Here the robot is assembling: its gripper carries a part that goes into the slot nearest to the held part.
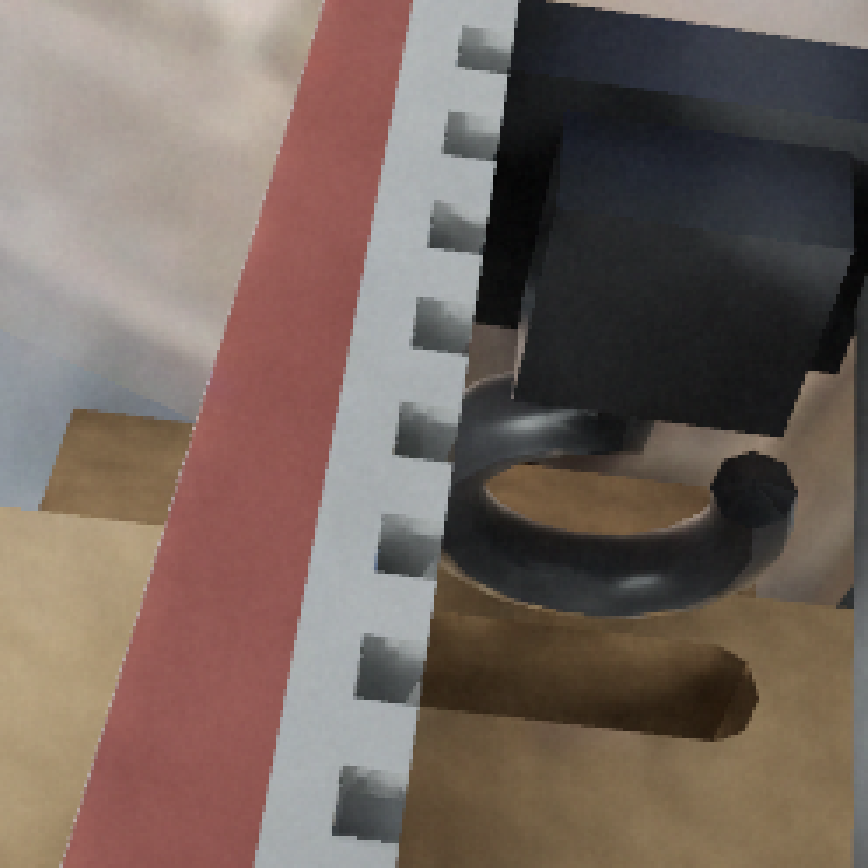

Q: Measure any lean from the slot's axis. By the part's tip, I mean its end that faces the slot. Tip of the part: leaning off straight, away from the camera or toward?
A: Toward
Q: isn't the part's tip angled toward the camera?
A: yes
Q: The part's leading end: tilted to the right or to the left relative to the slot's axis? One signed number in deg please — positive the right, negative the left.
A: -1
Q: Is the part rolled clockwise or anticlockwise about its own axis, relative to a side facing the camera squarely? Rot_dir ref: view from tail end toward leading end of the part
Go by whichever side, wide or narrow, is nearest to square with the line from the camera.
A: anticlockwise
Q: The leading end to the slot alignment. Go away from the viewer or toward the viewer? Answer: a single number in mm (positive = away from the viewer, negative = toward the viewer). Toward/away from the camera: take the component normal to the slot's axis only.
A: -3.3
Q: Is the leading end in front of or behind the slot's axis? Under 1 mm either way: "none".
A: behind
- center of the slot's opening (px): (564, 674)
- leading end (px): (568, 594)
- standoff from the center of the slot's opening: 2.3 mm
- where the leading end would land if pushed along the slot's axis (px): (564, 609)
